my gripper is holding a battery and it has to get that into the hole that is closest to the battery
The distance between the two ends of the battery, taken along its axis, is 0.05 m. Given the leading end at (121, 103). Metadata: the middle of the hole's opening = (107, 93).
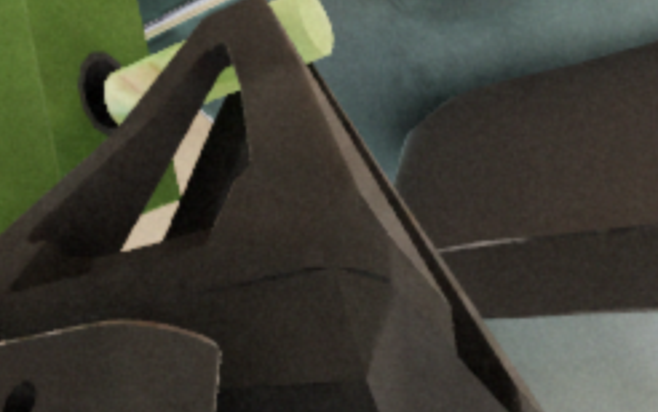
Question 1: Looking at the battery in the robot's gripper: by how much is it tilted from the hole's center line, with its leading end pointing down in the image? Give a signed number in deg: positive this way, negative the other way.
+6
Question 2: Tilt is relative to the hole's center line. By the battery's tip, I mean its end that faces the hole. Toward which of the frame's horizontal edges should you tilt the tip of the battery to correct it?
Toward the top edge
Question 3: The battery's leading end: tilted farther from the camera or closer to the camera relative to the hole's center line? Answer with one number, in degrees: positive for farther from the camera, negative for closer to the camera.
-1
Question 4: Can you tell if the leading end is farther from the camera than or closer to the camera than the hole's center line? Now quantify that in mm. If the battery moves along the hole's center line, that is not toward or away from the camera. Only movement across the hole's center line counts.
closer, 5.7 mm
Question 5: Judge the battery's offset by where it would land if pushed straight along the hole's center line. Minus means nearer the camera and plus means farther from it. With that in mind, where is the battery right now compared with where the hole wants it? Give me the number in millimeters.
-5.7 mm
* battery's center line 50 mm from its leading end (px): (319, 19)
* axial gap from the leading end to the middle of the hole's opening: 7.3 mm
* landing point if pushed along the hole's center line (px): (96, 109)
